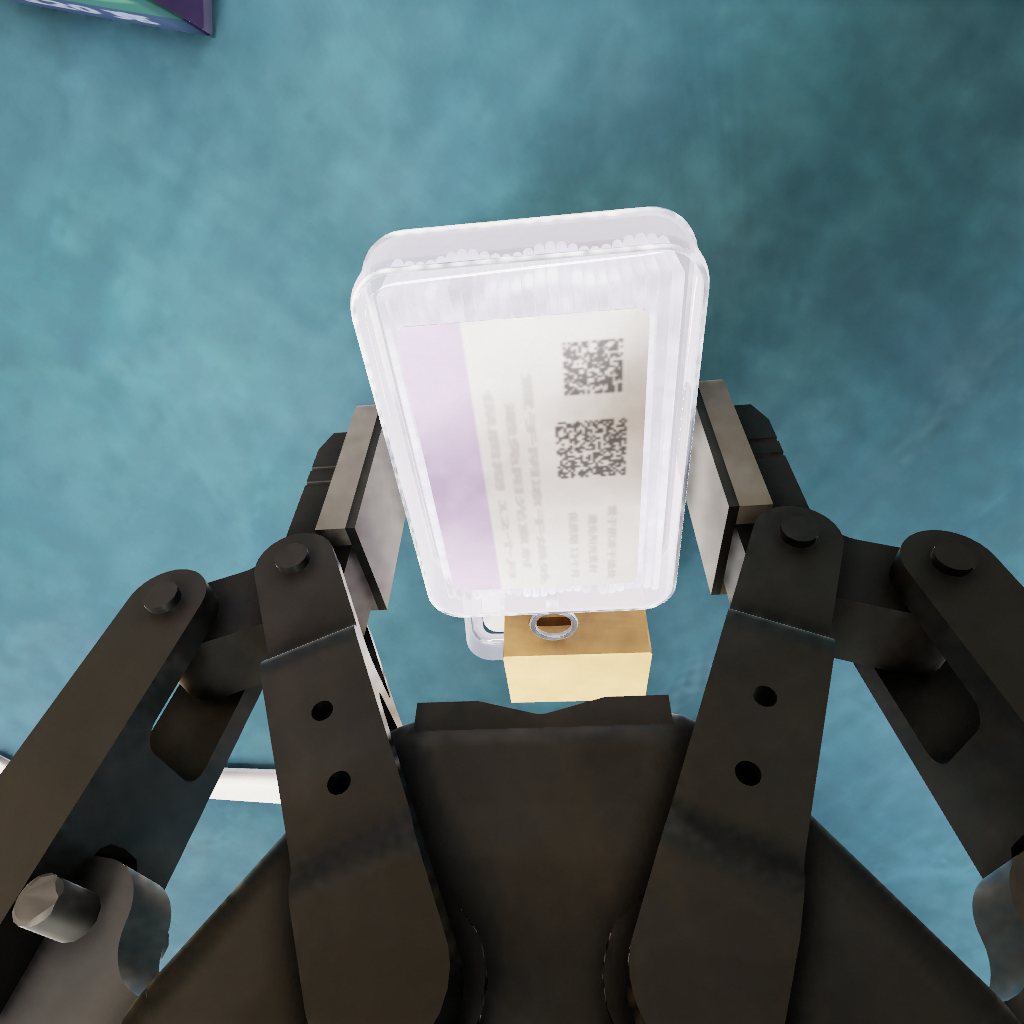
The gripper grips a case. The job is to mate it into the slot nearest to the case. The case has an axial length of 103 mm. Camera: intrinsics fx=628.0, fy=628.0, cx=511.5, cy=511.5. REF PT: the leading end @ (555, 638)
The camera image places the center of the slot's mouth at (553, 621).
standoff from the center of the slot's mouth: 1 mm
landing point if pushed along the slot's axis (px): (555, 641)
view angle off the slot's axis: 32.3°
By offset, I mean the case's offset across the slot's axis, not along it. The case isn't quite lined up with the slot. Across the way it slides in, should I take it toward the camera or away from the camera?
away
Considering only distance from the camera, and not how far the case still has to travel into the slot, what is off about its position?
It is too close to the camera
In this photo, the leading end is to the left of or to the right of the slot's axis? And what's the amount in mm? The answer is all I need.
0 mm
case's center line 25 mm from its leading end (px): (549, 574)
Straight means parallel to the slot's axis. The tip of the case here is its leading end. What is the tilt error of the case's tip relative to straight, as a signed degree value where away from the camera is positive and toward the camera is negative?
-6.8°
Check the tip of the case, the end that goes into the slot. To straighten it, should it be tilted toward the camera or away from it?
Away from it
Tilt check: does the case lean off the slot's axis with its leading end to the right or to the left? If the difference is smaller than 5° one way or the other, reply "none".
none
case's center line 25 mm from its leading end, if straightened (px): (551, 583)
